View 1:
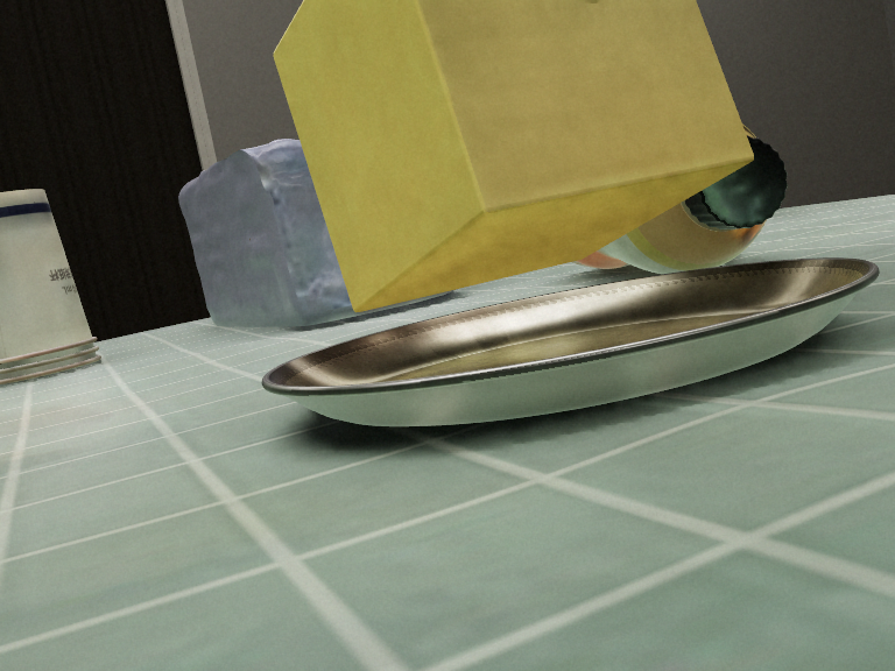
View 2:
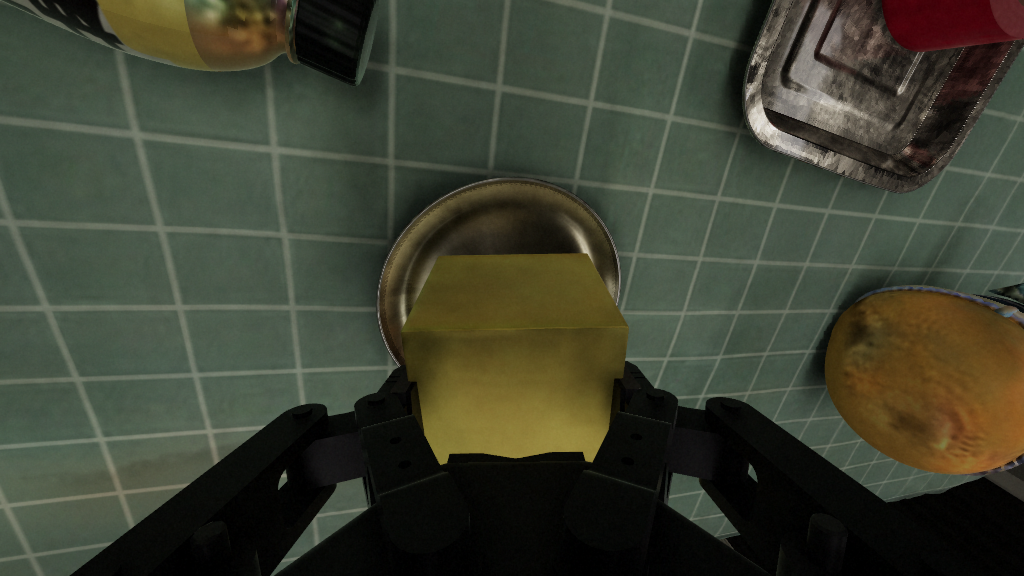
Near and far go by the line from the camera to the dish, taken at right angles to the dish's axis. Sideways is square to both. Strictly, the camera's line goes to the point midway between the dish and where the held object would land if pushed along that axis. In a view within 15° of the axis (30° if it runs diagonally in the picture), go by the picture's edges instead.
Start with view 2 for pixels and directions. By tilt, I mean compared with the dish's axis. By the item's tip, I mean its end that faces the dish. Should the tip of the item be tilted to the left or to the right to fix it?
The tip should be tilted to the left.
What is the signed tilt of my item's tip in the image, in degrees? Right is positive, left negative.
13°
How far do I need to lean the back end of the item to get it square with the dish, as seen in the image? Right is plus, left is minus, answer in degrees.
13°
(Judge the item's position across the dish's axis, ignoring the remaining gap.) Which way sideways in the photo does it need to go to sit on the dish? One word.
right
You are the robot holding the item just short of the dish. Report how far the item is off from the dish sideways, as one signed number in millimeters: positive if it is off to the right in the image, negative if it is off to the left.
-1 mm
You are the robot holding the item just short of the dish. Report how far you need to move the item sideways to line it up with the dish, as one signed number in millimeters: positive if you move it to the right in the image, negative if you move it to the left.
+1 mm
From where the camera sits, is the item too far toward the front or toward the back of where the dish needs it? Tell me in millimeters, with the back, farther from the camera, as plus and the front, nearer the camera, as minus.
-1 mm
